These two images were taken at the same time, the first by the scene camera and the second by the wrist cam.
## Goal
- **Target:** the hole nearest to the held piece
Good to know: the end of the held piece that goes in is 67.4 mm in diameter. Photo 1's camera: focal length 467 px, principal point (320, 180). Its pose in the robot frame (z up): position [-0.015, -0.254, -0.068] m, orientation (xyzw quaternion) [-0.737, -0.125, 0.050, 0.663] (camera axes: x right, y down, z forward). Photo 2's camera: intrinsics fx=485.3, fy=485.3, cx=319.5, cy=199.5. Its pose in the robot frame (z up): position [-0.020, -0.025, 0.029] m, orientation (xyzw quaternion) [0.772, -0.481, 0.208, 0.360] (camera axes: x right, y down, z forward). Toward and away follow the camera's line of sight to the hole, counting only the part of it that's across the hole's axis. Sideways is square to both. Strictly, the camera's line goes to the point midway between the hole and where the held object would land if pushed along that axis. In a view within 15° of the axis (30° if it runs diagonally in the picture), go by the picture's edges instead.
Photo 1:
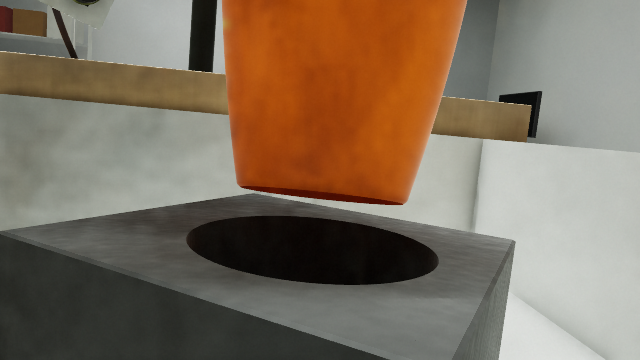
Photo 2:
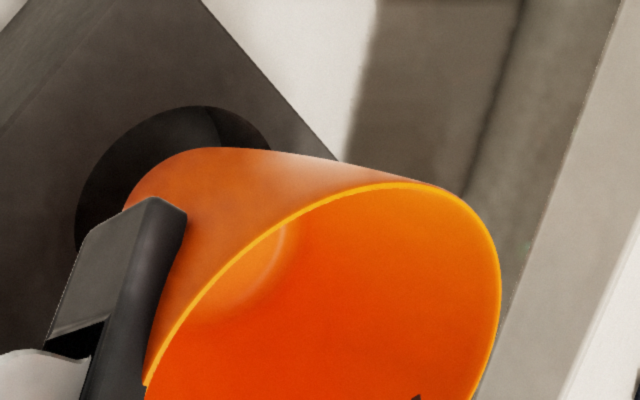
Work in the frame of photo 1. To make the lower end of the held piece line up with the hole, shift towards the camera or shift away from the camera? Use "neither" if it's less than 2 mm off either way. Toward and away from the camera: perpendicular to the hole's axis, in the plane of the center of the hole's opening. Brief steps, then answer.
Photo 1: leading end at (321, 196), hole at (313, 241)
Photo 2: leading end at (204, 226), hole at (191, 214)
Let g be the gap along the axis, d the offset away from photo 1's camera, and s the offset to the right in photo 1
s ≈ 1.2 mm
In photo 1 it looks 13.6 mm out along the axis: 0.97 g + 0.25 d = 13.6
In photo 2 it looks 5.5 mm out along the axis: 0.61 g - 0.69 d - 0.39 s = 5.5
Solving: g = 13.2 mm, d = 3.1 mm
=> towards
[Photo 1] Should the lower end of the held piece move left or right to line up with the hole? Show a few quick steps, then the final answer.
Leading end at (321, 196), hole at (313, 241)
Gap along the axis ≈ 13.3 mm
Pushed straight in, it lands at (317, 239)
Its miss has a component of 3.9 px right
Scale that way ≈ 3.34 px/mm
Offset = 3.9 / 3.34 = 1.2 mm
=> left
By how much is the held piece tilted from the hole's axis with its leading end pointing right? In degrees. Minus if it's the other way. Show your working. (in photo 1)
Leading end at (321, 196)
50 mm back along its center line: (338, 35)
If it were straight, that would be at (337, 24)
The difference has a component of 2.0 px right
At about 3.36 px/mm, that's 2.0 / 3.36 = 0.6 mm
Its back end leans asin(0.6 / 50) = 1° that way, so its leading end points left
=> -1
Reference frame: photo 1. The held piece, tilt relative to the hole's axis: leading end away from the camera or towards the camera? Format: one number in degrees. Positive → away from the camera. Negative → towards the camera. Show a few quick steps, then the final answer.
If it were straight, the held piece would be seen about 81° from end-on
It's seen about 93° from end-on
Its back end leans 93 - 81 = 12° away from the camera, so its leading end points towards the camera
=> -12
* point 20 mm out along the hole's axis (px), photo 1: (319, 174)
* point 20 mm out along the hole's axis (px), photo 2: (223, 239)
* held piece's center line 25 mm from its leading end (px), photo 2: (236, 261)
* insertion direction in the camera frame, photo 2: [-0.67, -0.36, 0.65]
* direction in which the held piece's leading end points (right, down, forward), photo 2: [-0.52, -0.33, 0.79]
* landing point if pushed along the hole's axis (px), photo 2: (183, 210)
